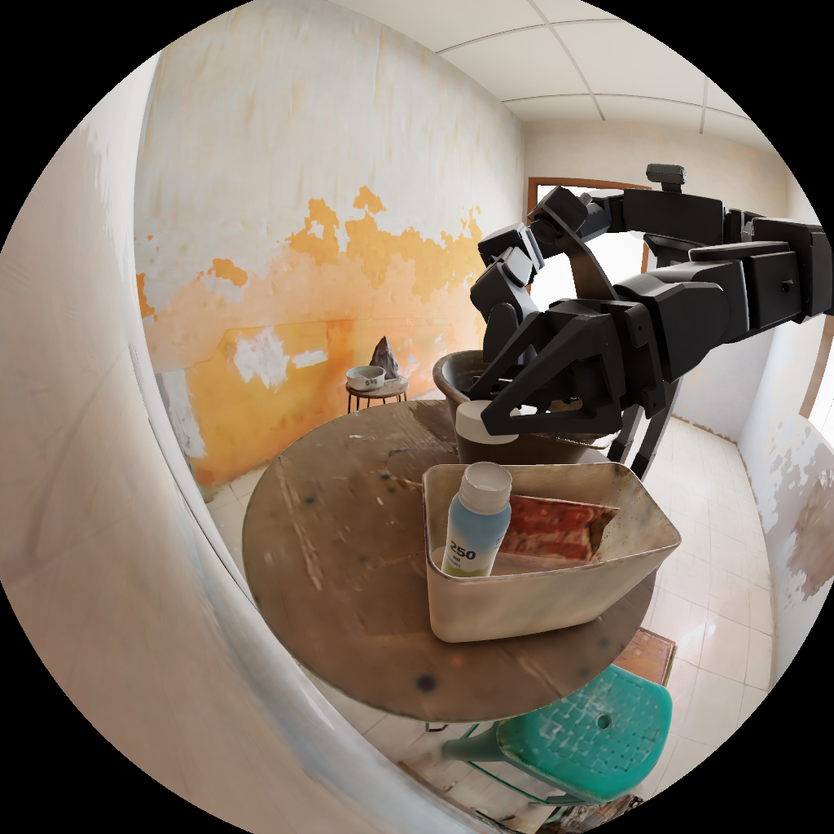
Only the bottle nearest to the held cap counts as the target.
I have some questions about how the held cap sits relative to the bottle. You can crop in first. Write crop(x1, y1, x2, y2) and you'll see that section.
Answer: crop(410, 390, 540, 520)
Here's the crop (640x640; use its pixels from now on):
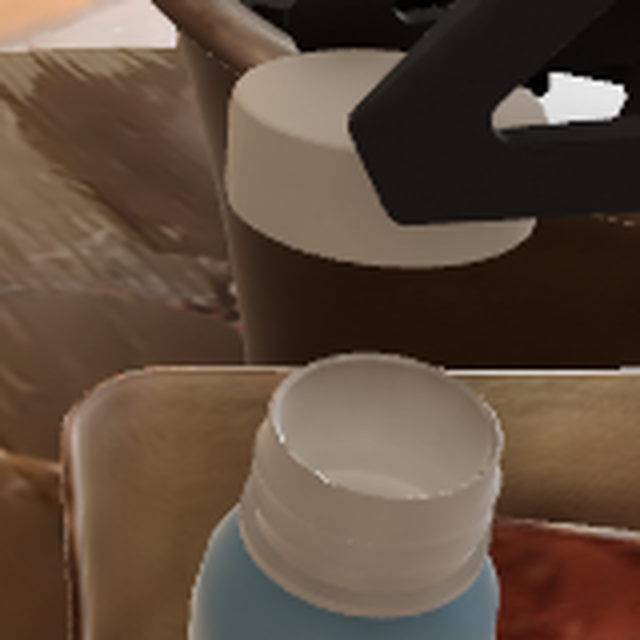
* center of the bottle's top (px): (386,421)
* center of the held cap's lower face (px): (381,198)
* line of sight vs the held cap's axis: 67 degrees
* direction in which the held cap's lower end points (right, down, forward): [-0.01, 0.93, 0.36]
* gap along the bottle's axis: 37 mm
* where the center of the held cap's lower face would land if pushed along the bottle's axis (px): (342,423)
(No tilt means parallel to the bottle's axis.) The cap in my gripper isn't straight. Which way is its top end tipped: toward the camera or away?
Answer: Away from the camera.
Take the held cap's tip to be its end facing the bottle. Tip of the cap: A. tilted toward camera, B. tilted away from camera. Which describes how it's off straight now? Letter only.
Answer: A
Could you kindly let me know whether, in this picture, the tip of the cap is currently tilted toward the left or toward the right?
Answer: The tip is tilted toward the right.
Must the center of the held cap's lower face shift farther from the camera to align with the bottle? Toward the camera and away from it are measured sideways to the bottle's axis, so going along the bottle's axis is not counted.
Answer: yes
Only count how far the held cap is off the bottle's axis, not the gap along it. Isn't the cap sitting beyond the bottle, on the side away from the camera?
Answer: No
